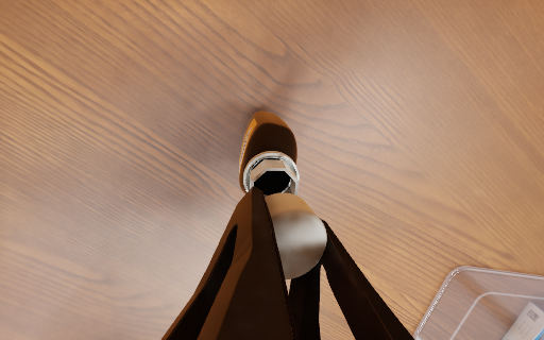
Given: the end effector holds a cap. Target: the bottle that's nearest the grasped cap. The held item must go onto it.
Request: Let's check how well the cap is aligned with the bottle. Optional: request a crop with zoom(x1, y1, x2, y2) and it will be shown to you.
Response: zoom(220, 120, 360, 260)
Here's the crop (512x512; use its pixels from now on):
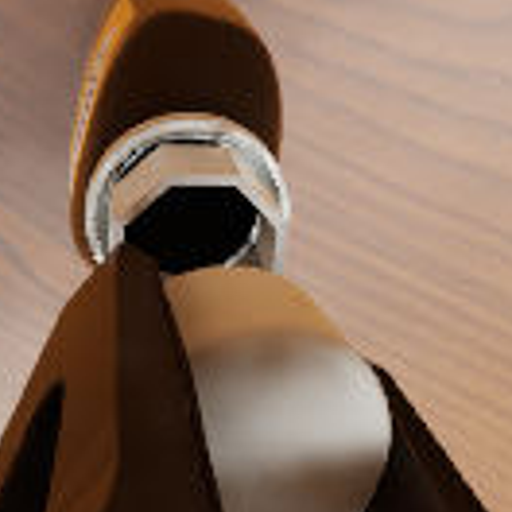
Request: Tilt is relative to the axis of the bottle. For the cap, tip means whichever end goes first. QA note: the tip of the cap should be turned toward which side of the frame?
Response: Right
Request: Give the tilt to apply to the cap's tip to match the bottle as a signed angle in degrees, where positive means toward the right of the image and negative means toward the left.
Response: +9°
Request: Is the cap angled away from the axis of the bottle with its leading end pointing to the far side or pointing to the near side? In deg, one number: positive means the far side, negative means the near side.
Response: 2
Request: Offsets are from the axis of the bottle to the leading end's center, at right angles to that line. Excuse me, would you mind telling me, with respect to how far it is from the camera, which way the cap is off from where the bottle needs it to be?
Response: Too far from the camera
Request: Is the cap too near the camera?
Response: No
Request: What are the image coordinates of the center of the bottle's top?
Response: [199, 256]
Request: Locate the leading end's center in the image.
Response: [216, 387]
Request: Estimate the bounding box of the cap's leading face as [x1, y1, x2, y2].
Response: [86, 265, 338, 501]
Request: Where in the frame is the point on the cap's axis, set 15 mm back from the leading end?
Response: [256, 460]
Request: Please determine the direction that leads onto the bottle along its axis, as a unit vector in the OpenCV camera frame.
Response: [-0.10, -0.34, 0.93]
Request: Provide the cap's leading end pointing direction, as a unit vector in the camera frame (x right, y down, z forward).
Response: [-0.24, -0.26, 0.93]
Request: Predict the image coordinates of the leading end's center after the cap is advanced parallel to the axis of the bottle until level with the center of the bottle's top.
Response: [198, 309]
